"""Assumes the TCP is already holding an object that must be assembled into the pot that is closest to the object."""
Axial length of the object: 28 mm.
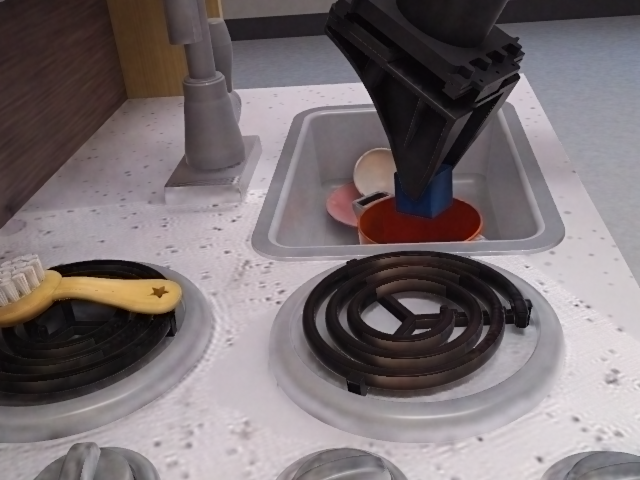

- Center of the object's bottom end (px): (424, 208)
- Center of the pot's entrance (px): (419, 220)
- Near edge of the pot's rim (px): (419, 250)
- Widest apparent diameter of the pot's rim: 121 px
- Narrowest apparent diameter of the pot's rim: 56 px
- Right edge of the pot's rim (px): (480, 218)
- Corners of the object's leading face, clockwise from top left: (394, 212), (417, 197), (453, 204), (432, 220)
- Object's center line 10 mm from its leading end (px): (423, 194)
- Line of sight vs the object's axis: 67°
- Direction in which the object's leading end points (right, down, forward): [0.09, 0.90, 0.43]
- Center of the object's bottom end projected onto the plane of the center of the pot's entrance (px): (424, 223)
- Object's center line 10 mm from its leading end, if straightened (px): (424, 195)
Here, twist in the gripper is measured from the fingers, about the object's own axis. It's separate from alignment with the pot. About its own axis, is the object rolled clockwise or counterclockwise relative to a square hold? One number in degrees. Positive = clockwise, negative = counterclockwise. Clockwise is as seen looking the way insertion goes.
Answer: 0
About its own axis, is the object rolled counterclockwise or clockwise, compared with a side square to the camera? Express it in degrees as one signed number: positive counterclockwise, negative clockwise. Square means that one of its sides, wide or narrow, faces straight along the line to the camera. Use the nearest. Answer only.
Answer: -32
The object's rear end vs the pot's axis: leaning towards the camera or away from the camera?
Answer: Away
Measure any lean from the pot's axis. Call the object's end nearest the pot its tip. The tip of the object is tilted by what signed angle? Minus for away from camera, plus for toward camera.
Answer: +4°
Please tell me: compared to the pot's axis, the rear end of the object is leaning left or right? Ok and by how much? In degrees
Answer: 1° left
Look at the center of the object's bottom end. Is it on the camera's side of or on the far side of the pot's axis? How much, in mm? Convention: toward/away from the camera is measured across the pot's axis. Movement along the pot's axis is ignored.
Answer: 4.8 mm to the camera's side
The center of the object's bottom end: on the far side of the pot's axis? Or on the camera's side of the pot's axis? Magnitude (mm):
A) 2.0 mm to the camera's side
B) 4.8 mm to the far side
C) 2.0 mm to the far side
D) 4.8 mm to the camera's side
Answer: D
